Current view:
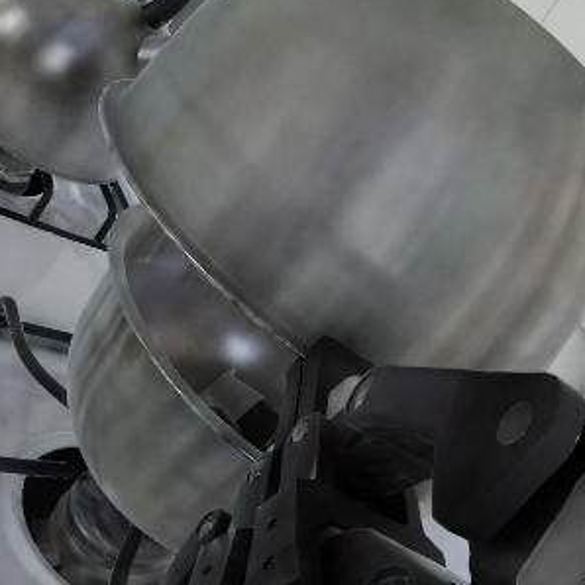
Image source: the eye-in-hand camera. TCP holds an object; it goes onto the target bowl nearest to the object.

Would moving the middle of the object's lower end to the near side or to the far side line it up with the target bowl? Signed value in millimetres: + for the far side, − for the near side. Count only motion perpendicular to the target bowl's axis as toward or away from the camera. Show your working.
Lower end at (324, 245), target bowl at (299, 344)
Gap along the axis ≈ 35.8 mm
Pushed straight on, it lands at (271, 306)
Its miss has a component of 10.4 px to the far side
Scale that way ≈ 0.9 px/mm
Offset = 10.4 / 0.9 = 11.6 mm
Answer: -11.6
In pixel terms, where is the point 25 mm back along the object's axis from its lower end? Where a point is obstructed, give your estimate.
(362, 198)
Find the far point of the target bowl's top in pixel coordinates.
(337, 292)
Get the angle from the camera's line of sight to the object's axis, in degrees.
75°
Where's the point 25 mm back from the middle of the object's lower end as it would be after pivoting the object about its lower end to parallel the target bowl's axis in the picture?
(363, 199)
